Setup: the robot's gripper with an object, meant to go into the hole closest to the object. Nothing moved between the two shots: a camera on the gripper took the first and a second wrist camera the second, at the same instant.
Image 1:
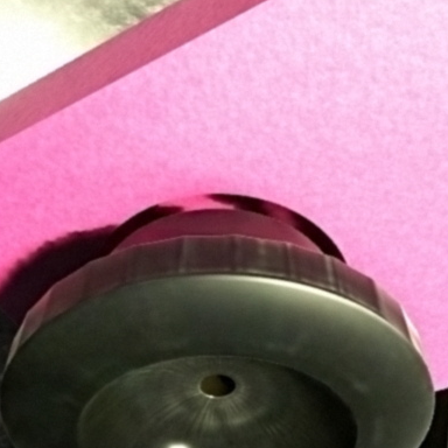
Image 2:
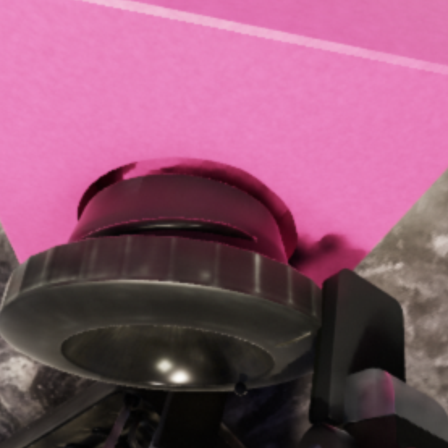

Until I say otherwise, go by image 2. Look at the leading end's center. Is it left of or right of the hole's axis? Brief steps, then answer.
Leading end at [182, 237], hole at [189, 238]
Gap along the axis ≈ 1.5 mm
Pushed straight in, it lands at [182, 234]
Its miss has a component of 7.4 px left
Scale that way ≈ 2.97 px/mm
Offset = 7.4 / 2.97 = 2.5 mm
Answer: left
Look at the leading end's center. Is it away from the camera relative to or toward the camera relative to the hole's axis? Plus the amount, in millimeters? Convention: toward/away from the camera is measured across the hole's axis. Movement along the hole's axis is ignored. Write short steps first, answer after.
Image 2: leading end at [182, 237], hole at [189, 238]
Image 1: leading end at [217, 310], hole at [215, 315]
Let g be the gap along the axis, d the offset away from image 2's camera, and s the offset to the right in image 2
s ≈ -2.5 mm
In image 2 it looks 0.1 mm out along the axis: 0.82 g + 0.57 d + 0.01 s = 0.1
In image 1 it looks 0.5 mm across the axis (right is positive): -0.89 d + 0.45 s = 0.5
Solving: g = 1.4 mm, d = -1.8 mm
Answer: 1.8 mm toward
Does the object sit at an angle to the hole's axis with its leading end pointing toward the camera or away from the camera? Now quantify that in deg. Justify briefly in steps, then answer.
If it were straight, the object would be seen about 56° from end-on
It's seen about 57° from end-on
Its back end leans 57 - 56 = 1° away from the camera, so its leading end points toward the camera
Answer: 1 deg toward
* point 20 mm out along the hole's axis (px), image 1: [217, 371]
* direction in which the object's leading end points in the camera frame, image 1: [-0.01, -0.75, 0.67]
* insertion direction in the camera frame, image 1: [-0.03, -0.73, 0.68]
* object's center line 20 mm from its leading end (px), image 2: [176, 291]
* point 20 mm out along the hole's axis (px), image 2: [184, 290]
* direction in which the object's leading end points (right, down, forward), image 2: [0.04, -0.87, 0.50]
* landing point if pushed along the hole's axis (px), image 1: [217, 307]
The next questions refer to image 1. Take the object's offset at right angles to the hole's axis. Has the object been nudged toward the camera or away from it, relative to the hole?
Toward it
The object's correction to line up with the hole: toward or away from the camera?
Away
